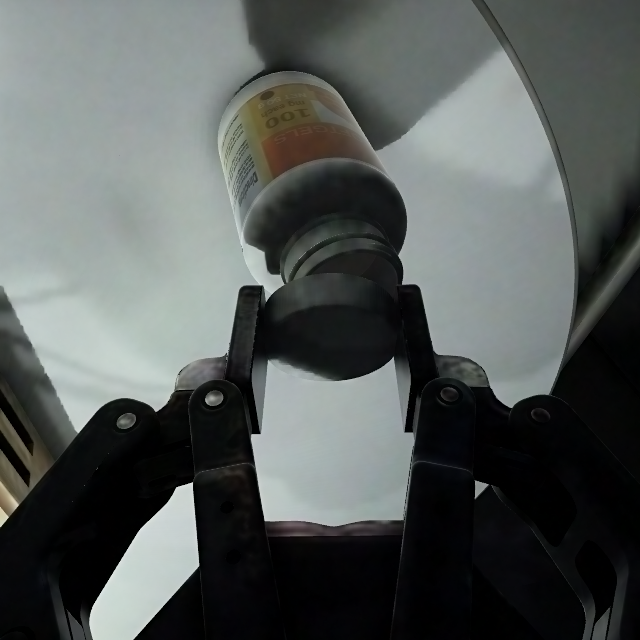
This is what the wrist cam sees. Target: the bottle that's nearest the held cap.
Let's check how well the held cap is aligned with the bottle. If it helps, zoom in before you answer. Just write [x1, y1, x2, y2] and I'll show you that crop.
[210, 150, 470, 410]
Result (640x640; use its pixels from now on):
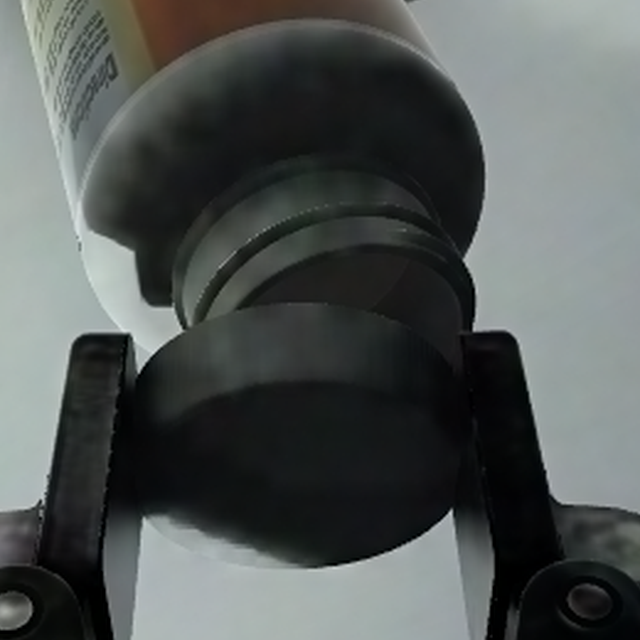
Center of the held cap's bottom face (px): (294, 410)
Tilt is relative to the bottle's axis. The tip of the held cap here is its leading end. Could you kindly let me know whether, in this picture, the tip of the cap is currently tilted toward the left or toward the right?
The tip is tilted toward the right.
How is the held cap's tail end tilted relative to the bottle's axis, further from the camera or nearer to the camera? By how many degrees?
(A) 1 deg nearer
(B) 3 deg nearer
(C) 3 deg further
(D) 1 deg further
C
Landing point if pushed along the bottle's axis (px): (283, 379)
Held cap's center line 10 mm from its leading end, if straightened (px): (316, 470)
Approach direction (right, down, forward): [-0.24, -0.71, 0.66]
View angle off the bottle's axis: 47 deg
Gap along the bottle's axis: 5.6 mm
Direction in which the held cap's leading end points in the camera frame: [-0.02, -0.80, 0.60]
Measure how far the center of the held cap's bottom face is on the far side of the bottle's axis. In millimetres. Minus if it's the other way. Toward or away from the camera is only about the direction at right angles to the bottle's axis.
+0.3
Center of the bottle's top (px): (342, 354)
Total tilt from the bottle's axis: 15 deg
